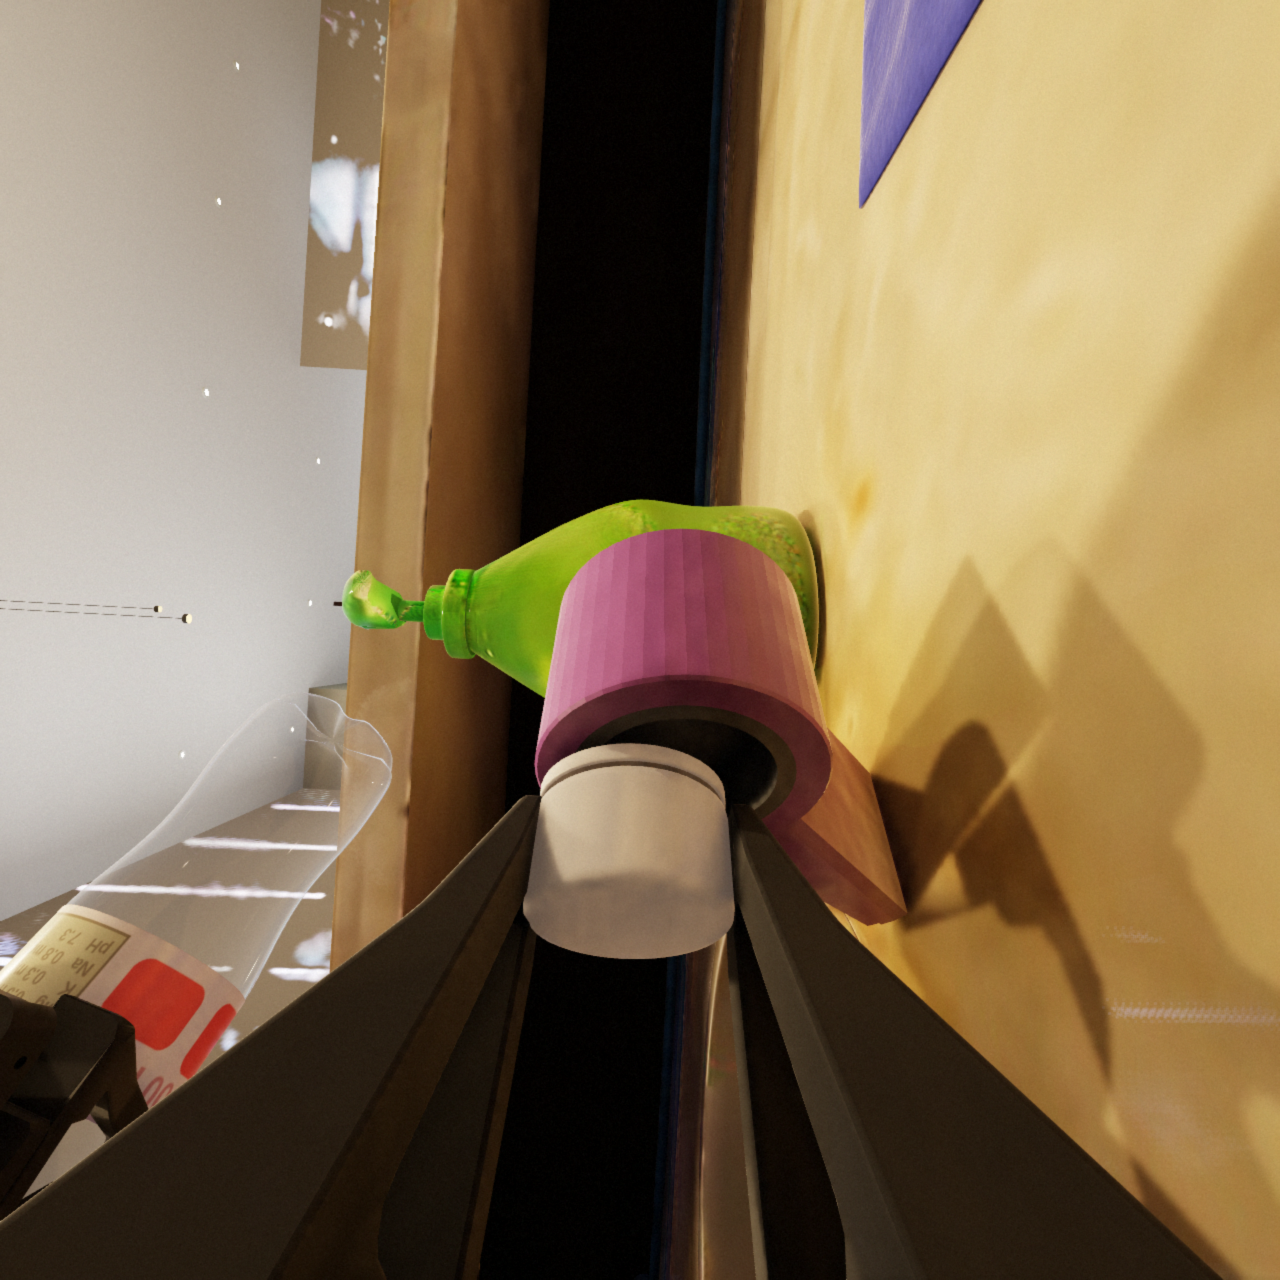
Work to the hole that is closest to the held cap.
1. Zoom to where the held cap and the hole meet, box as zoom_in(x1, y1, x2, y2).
zoom_in(390, 560, 820, 990)
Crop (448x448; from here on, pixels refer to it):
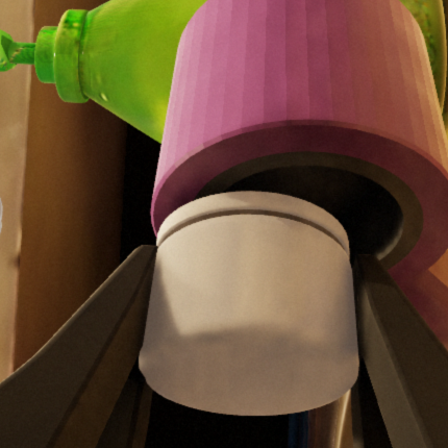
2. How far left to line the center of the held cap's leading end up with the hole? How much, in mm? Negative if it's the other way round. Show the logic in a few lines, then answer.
Leading end at (252, 244), hole at (304, 228)
Gap along the axis ≈ 2.4 mm
Pushed straight in, it lands at (253, 232)
Its miss has a component of 51.4 px left
Scale that way ≈ 6.16 px/mm
Offset = 51.4 / 6.16 = 8.3 mm
=> -8.3
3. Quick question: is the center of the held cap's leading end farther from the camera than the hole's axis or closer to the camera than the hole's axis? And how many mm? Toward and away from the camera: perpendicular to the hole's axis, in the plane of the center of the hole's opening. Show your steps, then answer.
Leading end at (252, 244), hole at (304, 228)
Gap along the axis ≈ 2.4 mm
Pushed straight in, it lands at (253, 232)
Its miss has a component of 4.5 px farther from the camera
Scale that way ≈ 3.58 px/mm
Offset = 4.5 / 3.58 = 1.3 mm
=> 1.3 mm farther
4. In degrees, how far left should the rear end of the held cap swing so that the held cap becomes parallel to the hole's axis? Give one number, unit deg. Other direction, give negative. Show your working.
Leading end at (252, 244)
20 mm back along its center line: (248, 370)
If it were straight, that would be at (248, 367)
The difference has a component of 0.3 px right
At about 7.12 px/mm, that's 0.3 / 7.12 = 0.0 mm
Its rear end leans asin(0.0 / 20) = 0° that way
=> 0
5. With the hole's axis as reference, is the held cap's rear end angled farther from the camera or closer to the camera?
farther
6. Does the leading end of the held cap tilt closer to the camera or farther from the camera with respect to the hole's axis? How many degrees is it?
3 degrees closer
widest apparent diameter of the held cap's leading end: 191 px
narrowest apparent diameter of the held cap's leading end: 100 px
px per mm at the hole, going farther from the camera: 3.6
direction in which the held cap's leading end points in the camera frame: [0.02, -0.72, 0.69]
